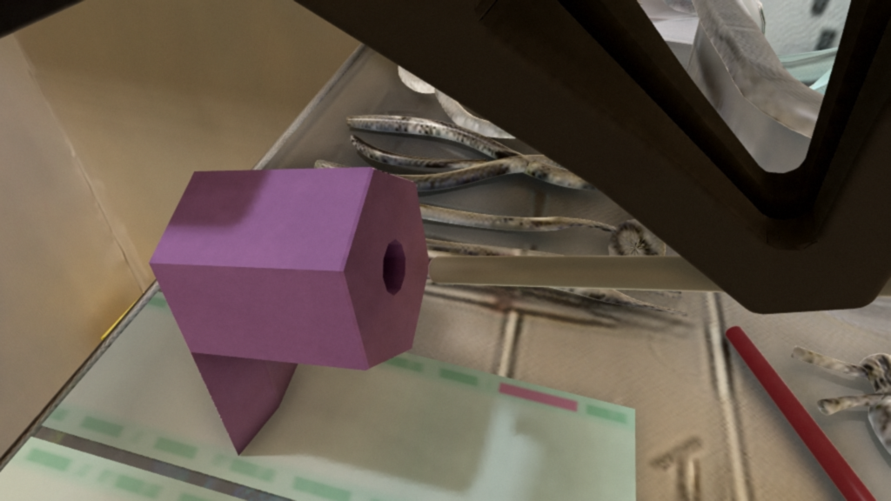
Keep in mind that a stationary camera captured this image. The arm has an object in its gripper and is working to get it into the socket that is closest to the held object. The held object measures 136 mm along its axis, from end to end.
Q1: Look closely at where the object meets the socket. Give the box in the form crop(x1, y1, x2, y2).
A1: crop(310, 120, 600, 410)
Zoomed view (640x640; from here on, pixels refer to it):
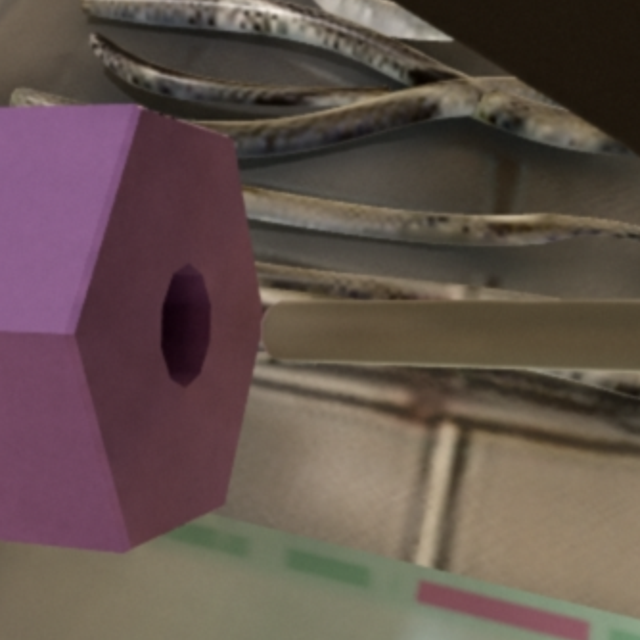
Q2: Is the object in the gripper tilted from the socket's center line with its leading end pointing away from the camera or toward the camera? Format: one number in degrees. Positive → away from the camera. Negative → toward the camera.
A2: 11
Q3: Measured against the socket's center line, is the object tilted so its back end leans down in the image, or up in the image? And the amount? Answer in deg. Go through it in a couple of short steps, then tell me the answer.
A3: Leading end at x=273, y=330
20 mm back along its center line: x=487, y=334
If it were straight, that would be at x=498, y=339
The difference has a component of 5.0 px up in the image
At about 12.19 px/mm, that's 5.0 / 12.19 = 0.4 mm
Its back end leans asin(0.4 / 20) = 1° that way, so its leading end points down in the image
Answer: 1° up
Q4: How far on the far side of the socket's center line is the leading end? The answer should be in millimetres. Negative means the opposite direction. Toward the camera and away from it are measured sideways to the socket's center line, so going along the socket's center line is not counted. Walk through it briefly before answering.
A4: Leading end at x=273, y=330, socket at x=187, y=325
Gap along the axis ≈ 7.2 mm
Pushed straight in, it lands at x=198, y=327
Its miss has a component of 11.2 px away from the camera
Scale that way ≈ 4.37 px/mm
Offset = 11.2 / 4.37 = 2.6 mm
Answer: 2.6
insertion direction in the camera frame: [-0.95, -0.03, 0.31]
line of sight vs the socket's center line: 67°
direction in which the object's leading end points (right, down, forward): [-0.88, 0.00, 0.48]
